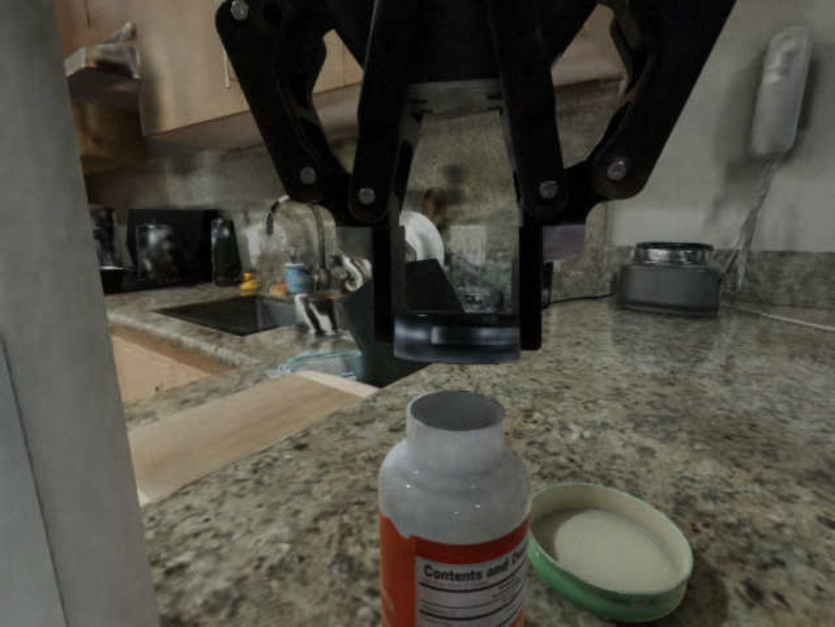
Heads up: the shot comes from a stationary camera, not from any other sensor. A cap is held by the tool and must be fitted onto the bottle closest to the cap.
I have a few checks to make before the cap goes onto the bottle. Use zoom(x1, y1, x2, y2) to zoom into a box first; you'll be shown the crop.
zoom(390, 250, 580, 440)
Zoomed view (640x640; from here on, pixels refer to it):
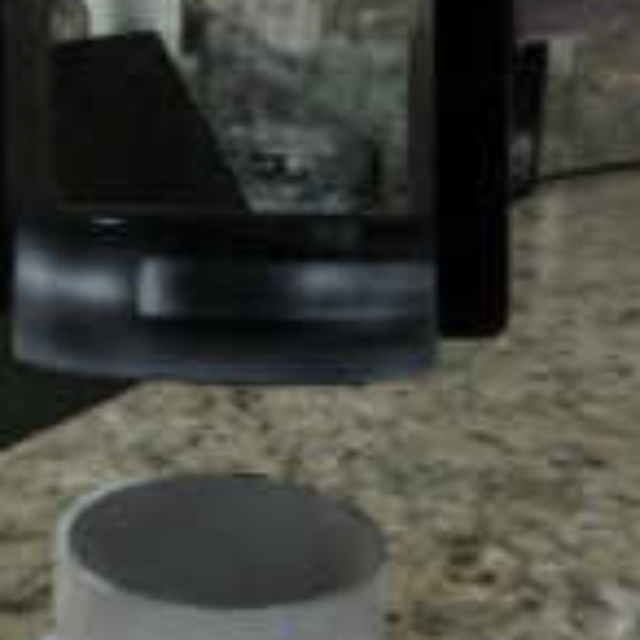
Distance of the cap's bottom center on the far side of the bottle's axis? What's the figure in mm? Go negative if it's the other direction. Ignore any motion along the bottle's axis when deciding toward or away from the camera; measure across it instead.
4
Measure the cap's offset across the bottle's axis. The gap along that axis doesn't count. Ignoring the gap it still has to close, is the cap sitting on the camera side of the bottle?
No
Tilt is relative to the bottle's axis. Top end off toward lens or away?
away
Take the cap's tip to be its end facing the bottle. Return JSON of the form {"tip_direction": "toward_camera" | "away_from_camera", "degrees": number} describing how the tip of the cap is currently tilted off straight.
{"tip_direction": "toward_camera", "degrees": 12}
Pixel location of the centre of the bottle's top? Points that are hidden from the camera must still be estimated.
(219, 535)
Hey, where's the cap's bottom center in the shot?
(223, 360)
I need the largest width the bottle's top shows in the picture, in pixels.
335 px
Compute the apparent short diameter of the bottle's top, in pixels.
145 px
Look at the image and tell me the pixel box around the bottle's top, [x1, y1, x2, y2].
[54, 470, 388, 616]
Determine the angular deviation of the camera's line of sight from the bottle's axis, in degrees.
65°
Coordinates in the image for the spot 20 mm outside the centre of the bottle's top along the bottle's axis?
(223, 335)
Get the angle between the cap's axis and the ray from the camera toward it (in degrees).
84°
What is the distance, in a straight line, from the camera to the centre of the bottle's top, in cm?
14.0 cm
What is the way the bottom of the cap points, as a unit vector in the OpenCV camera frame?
[-0.02, 1.00, 0.01]
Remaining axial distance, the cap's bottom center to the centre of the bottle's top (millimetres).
16 mm
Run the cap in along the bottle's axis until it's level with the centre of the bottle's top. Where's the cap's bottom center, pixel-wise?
(220, 519)
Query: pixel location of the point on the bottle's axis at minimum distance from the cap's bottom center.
(222, 372)
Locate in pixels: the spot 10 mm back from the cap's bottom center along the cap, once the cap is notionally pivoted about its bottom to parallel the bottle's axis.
(225, 258)
